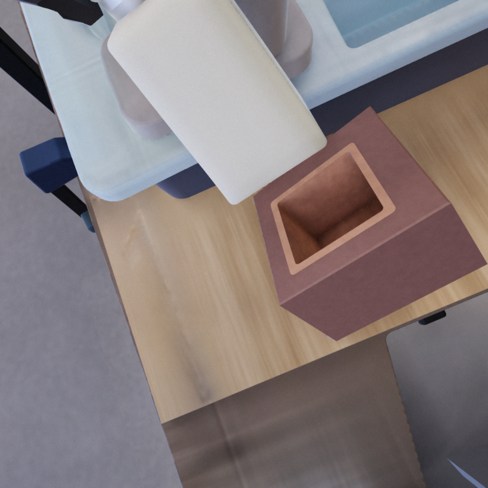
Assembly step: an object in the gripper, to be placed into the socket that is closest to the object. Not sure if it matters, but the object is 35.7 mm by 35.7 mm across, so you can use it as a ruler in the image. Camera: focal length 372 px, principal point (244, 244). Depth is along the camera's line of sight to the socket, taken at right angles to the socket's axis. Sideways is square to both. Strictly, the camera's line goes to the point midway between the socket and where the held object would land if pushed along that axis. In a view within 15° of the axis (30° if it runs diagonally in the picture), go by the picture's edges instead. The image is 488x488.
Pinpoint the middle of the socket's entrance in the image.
(323, 205)
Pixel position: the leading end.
(270, 151)
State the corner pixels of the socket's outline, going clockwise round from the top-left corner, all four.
(276, 203), (348, 150), (385, 208), (296, 265)
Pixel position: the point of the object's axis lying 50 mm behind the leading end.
(170, 16)
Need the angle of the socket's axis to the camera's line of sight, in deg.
48 degrees
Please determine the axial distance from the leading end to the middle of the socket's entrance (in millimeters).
31.0 mm
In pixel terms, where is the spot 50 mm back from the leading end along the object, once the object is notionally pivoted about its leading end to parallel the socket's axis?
(155, 34)
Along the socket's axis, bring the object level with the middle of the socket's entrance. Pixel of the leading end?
(318, 200)
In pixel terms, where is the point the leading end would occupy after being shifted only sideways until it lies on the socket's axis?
(274, 156)
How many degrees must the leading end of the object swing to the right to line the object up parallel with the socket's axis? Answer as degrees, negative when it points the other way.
+7
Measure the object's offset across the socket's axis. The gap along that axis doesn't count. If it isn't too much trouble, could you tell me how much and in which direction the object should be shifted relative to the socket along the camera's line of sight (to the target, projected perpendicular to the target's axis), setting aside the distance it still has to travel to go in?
4.1 mm toward the camera
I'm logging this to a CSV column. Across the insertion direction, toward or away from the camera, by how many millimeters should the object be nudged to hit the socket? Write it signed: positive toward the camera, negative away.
4.1
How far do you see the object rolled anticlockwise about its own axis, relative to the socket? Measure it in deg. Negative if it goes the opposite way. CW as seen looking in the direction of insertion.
+1
